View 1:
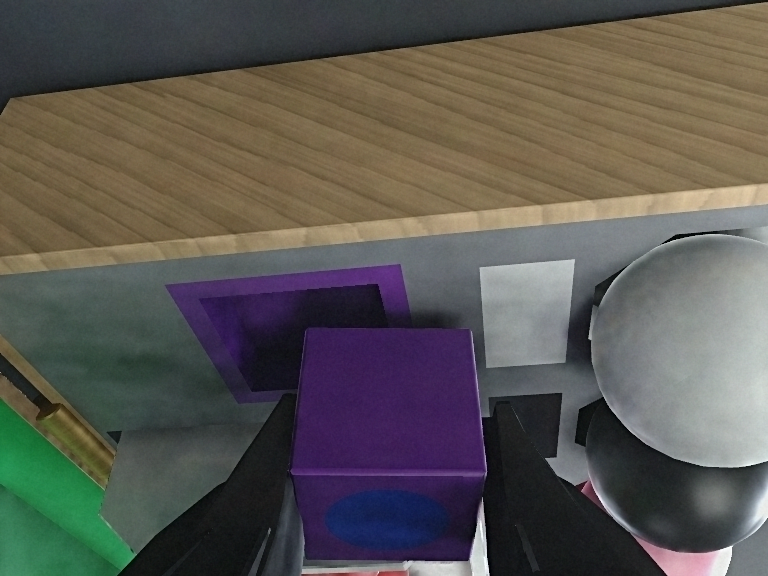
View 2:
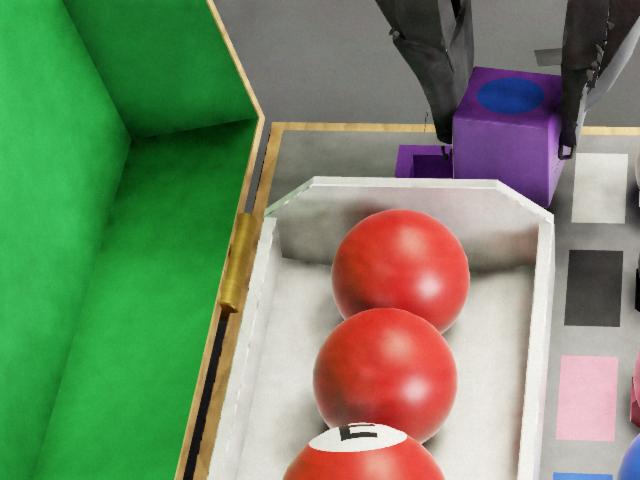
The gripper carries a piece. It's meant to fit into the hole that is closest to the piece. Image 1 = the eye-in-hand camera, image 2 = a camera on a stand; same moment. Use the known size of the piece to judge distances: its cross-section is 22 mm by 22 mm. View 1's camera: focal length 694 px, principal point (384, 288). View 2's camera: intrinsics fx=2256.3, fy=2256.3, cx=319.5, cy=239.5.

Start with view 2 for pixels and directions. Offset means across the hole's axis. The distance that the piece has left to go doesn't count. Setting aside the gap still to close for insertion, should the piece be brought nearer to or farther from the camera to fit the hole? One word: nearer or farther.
farther
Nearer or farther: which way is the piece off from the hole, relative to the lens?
Nearer
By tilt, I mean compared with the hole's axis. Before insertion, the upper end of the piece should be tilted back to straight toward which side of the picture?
Left
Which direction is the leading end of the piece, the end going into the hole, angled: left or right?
left
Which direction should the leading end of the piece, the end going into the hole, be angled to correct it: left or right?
right
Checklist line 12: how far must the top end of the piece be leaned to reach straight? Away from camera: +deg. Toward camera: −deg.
-6°
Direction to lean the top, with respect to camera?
Toward the camera.
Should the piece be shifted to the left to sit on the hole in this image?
Yes
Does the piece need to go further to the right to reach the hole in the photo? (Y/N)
N
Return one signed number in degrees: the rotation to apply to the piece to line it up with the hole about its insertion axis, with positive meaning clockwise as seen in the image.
-7
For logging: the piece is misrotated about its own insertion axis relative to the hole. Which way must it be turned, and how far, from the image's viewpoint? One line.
counterclockwise 7 degrees
